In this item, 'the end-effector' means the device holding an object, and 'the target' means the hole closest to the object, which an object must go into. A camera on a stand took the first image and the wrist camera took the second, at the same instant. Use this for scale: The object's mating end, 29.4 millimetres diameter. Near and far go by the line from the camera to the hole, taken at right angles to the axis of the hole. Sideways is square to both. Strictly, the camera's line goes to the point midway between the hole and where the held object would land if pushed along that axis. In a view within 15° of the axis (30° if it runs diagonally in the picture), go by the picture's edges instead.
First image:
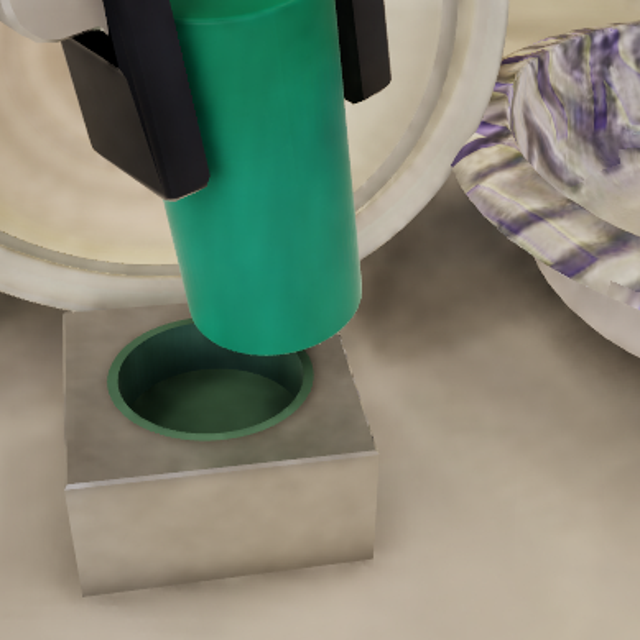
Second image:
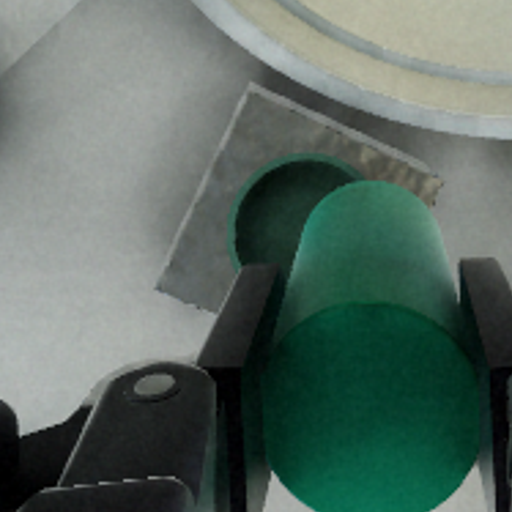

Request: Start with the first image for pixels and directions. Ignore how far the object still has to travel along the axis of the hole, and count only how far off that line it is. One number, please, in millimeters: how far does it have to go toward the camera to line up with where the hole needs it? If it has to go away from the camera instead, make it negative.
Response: +5.8 mm

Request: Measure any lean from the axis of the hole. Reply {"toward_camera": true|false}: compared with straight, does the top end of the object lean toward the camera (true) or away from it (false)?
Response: {"toward_camera": true}

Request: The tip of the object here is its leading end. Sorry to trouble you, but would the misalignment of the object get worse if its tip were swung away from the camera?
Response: Yes

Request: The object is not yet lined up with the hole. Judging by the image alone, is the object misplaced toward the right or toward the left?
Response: Toward the right

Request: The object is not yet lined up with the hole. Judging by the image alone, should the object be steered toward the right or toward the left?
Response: Toward the left

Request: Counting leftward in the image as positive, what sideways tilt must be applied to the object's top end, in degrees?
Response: -7°

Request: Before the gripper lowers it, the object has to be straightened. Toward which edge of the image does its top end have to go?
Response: Right

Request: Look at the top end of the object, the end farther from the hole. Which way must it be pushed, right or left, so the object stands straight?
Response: Right
